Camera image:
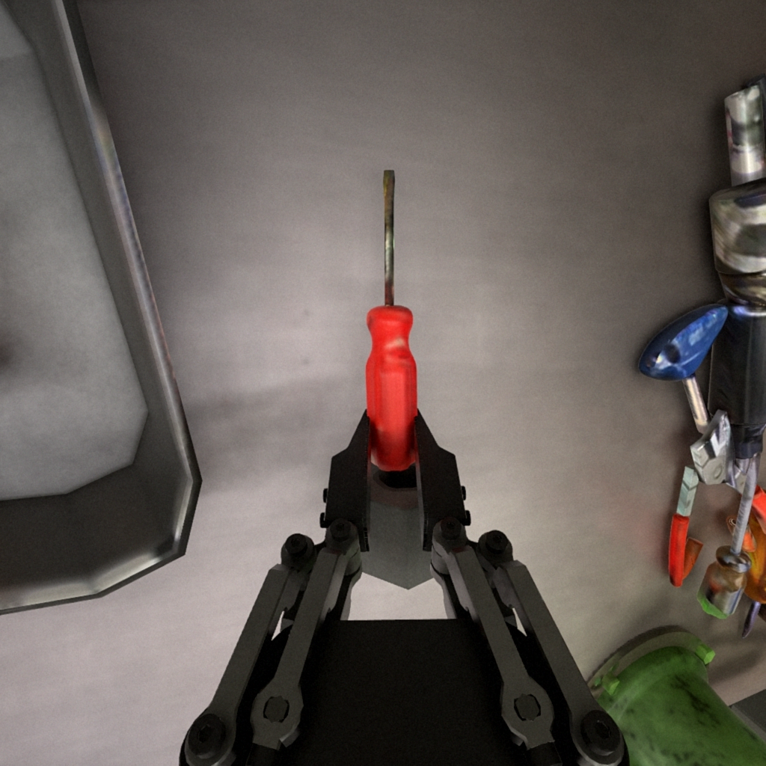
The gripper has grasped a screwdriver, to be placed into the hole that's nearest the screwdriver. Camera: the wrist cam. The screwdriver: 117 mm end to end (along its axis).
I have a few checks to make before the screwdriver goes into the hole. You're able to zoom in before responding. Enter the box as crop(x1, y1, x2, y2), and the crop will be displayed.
crop(270, 320, 560, 610)
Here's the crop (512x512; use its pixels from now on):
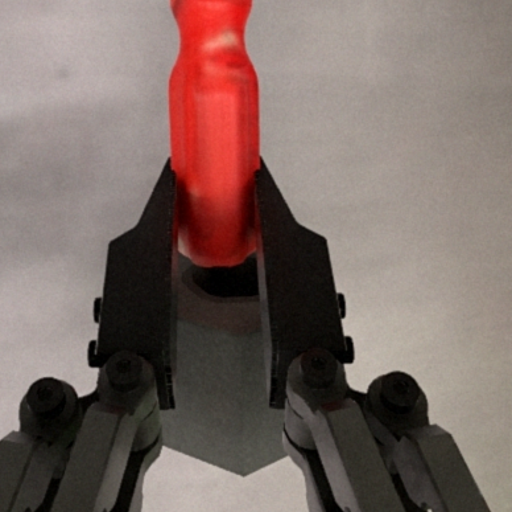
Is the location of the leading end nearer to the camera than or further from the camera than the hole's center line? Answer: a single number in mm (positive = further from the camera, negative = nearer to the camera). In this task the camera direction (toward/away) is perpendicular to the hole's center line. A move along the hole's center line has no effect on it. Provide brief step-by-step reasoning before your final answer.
Leading end at (217, 256), hole at (234, 275)
Gap along the axis ≈ 8.5 mm
Pushed straight in, it lands at (218, 287)
Its miss has a component of 11.1 px nearer to the camera
Scale that way ≈ 1.95 px/mm
Offset = 11.1 / 1.95 = 5.7 mm
Answer: -5.7
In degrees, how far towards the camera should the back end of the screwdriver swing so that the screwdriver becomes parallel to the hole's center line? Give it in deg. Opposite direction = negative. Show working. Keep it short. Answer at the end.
If it were straight, the screwdriver would be seen about 63° from end-on
It's seen about 63° from end-on
Its back end leans 63 - 63 = 0°
Answer: 0
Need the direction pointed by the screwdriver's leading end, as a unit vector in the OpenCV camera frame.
[0.03, 0.96, 0.27]
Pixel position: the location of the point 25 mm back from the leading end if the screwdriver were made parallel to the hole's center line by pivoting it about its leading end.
(215, 160)
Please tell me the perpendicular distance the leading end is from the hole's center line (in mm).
7.0 mm
